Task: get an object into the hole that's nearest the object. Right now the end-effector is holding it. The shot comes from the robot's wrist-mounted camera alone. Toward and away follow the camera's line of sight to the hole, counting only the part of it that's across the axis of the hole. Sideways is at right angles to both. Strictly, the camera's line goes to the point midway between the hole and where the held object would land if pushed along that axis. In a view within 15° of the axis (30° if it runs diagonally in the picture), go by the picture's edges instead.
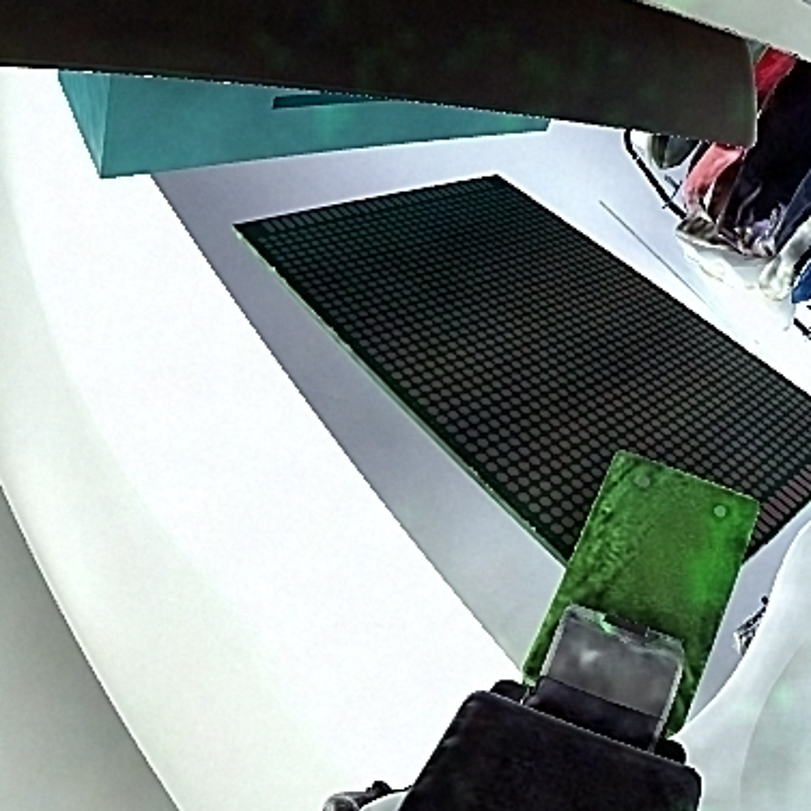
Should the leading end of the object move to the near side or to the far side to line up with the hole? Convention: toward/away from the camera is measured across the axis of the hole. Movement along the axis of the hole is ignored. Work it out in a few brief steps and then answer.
Leading end at x=378, y=198, hole at x=403, y=94
Gap along the axis ≈ 35.8 mm
Pushed straight in, it lands at x=313, y=116
Its miss has a component of 41.7 px to the near side
Scale that way ≈ 2.46 px/mm
Offset = 41.7 / 2.46 = 17.0 mm
Answer: Far side

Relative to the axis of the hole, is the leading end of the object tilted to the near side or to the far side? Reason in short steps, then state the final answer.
If it were straight, the object would be seen about 52° from end-on
It's seen about 48° from end-on
Its back end leans 52 - 48 = 4° to the near side, so its leading end points to the far side
Answer: Far side
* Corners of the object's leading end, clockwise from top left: x=232, y=224, x=497, y=173, x=495, y=178, x=231, y=230
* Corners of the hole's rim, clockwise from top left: x=275, y=96, x=512, y=84, x=508, y=94, x=271, y=109
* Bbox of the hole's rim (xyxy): [271, 84, 512, 109]
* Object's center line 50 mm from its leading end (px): x=517, y=310
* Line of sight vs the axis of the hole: 48°
